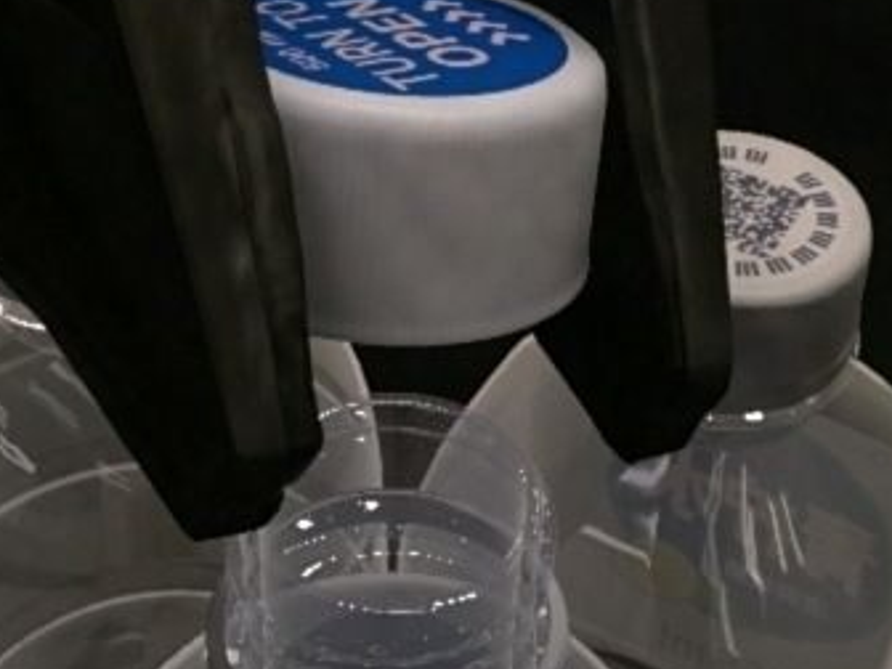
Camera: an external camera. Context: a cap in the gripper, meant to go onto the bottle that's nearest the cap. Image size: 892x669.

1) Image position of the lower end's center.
(378, 246)
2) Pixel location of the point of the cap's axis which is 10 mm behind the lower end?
(388, 119)
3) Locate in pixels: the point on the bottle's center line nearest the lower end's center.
(398, 262)
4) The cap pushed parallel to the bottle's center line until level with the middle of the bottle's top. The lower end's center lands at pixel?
(374, 477)
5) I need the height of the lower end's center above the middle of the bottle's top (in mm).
24
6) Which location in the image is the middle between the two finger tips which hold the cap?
(518, 367)
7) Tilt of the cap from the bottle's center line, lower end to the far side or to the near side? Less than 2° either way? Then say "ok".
near side
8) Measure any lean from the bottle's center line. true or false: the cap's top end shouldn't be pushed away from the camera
true
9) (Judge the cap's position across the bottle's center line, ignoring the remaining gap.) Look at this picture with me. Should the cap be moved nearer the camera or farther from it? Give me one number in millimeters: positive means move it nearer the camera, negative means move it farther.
+2 mm
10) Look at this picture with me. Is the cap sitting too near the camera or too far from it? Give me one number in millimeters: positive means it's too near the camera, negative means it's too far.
-2 mm
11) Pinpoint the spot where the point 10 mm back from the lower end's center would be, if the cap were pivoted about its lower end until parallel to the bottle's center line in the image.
(380, 135)
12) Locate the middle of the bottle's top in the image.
(392, 494)
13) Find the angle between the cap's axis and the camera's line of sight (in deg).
65
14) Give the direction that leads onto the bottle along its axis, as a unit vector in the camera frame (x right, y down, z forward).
[-0.06, 0.77, 0.63]
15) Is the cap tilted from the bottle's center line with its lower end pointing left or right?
left
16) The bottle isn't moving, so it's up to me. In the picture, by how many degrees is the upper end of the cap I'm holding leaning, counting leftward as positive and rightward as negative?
-3°
